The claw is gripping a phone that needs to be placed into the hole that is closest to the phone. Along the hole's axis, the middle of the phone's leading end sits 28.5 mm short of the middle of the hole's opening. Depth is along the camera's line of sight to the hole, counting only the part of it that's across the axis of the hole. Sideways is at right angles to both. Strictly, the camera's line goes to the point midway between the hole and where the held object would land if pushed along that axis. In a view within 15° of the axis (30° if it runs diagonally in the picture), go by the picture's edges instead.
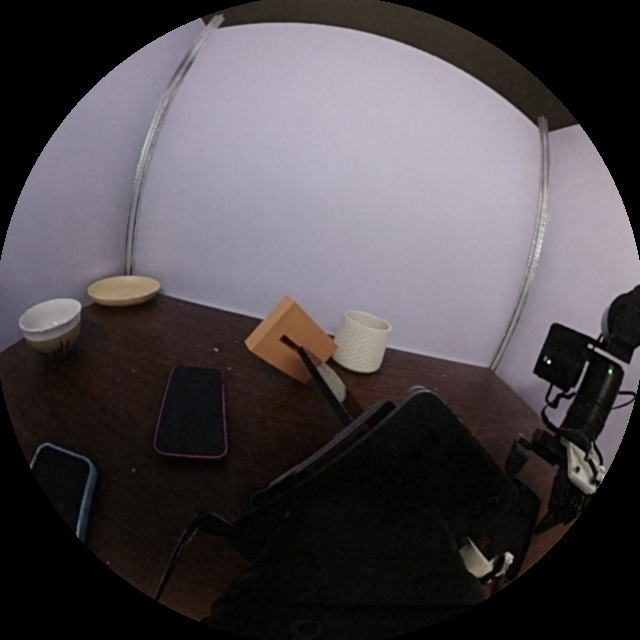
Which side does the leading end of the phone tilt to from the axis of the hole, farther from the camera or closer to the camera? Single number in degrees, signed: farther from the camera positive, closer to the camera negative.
6
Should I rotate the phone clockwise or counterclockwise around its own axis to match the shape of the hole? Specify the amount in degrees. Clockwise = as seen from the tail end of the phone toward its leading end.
Clockwise, 1 deg
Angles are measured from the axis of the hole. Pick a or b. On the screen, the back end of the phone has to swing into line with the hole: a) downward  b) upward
b
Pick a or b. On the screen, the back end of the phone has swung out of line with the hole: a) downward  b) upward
a
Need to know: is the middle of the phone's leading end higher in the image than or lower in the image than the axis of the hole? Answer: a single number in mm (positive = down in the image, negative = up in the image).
-6.8
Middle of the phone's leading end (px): (315, 359)
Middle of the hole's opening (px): (298, 350)
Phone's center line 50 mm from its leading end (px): (334, 386)
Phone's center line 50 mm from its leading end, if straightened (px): (341, 383)
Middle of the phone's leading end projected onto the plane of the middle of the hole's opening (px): (302, 347)
